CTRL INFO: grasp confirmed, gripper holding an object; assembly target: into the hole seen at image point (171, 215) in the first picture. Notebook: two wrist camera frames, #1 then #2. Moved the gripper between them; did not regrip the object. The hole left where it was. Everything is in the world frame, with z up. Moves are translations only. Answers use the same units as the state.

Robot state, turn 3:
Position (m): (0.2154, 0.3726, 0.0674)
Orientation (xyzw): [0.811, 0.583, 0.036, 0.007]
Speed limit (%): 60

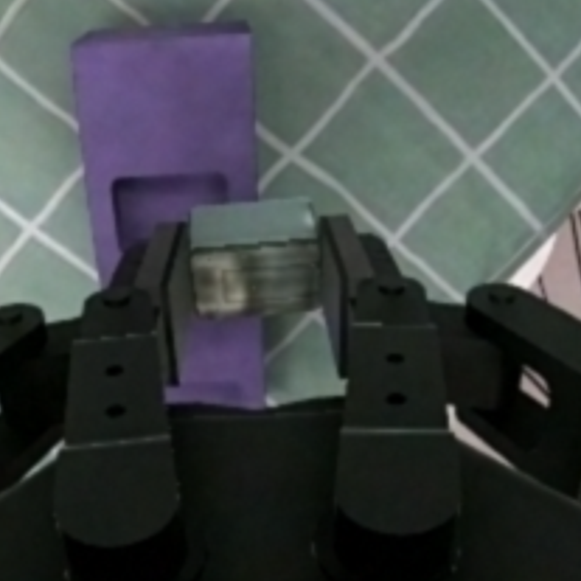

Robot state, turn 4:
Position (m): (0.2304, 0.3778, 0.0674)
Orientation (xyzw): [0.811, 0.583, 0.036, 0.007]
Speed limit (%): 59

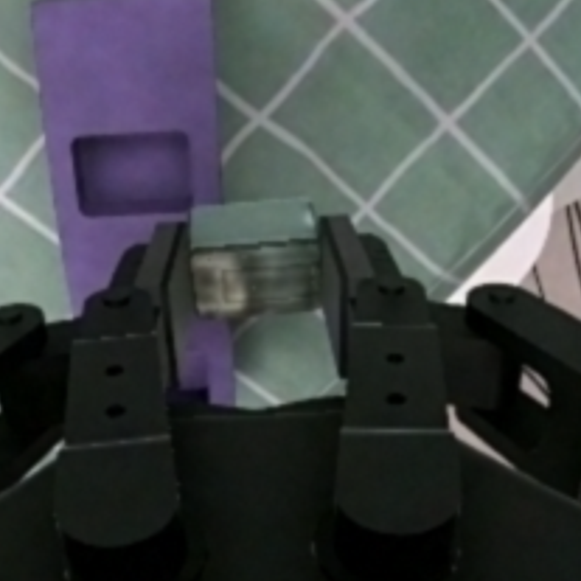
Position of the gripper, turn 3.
(0.2154, 0.3726, 0.0674)
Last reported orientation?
[0.811, 0.583, 0.036, 0.007]
